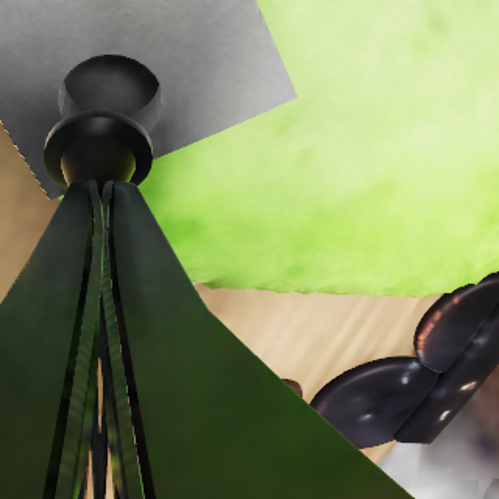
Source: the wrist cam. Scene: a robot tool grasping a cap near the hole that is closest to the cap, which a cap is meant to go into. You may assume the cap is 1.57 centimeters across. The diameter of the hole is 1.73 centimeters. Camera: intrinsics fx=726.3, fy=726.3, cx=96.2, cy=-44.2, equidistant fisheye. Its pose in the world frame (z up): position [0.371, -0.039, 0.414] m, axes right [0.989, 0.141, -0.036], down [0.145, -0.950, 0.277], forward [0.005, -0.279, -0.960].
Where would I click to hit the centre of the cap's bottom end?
(98, 147)
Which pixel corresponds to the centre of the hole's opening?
(110, 102)
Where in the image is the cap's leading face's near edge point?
(100, 105)
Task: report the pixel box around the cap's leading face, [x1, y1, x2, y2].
[45, 105, 152, 186]
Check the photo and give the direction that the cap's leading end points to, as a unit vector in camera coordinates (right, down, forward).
[0.03, -0.43, 0.90]
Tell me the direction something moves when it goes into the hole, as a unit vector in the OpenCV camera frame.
[0.04, -0.28, 0.96]
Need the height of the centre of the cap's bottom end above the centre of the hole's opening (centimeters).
1.45 cm
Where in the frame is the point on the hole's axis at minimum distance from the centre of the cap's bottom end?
(108, 147)
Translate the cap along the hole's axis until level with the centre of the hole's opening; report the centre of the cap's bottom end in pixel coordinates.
(101, 102)
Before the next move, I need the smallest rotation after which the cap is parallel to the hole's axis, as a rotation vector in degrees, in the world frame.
[-9, -2, 0]
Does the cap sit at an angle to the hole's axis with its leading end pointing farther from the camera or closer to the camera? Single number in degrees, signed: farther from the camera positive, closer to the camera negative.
-9
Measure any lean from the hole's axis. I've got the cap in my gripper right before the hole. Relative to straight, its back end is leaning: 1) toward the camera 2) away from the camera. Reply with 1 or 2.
2
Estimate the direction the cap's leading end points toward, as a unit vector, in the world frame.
[-0.03, 0.16, -0.99]
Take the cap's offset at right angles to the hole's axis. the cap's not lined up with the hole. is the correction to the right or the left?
to the right
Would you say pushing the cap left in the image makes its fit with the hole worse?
Yes
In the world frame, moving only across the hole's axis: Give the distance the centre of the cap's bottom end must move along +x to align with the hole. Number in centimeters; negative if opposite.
+0.15
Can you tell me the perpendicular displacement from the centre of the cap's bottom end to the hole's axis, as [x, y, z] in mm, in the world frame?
[1.5, 0.3, 0.0]
